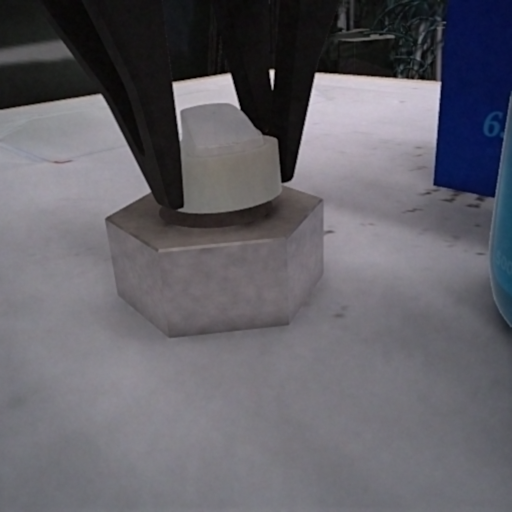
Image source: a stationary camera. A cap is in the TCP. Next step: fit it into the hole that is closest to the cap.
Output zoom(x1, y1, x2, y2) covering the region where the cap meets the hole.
zoom(110, 20, 400, 310)
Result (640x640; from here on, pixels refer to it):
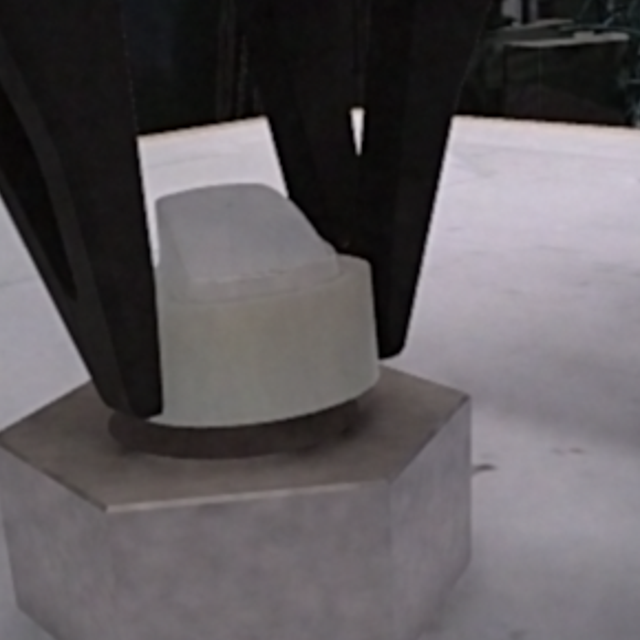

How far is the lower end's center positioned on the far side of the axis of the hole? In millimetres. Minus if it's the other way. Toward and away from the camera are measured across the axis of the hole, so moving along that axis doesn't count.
-5.1

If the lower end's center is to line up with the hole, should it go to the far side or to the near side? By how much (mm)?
far side, 5.1 mm

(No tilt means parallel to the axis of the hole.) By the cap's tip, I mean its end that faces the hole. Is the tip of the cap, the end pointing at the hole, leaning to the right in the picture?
Yes

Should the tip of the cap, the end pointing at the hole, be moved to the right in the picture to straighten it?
No

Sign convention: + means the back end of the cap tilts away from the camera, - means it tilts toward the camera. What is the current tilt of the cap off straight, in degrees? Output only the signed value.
+3

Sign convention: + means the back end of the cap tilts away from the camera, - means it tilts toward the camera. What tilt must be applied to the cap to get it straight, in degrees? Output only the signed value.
-3
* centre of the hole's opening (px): (233, 413)
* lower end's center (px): (256, 388)
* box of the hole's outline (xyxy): [107, 374, 358, 460]
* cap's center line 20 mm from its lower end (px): (233, 231)
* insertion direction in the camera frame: [0.05, 0.91, 0.41]
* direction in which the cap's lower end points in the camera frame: [0.12, 0.92, 0.36]
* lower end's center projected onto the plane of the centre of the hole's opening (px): (259, 424)
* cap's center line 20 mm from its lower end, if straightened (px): (244, 231)
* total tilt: 5 degrees
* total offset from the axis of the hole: 6.0 mm
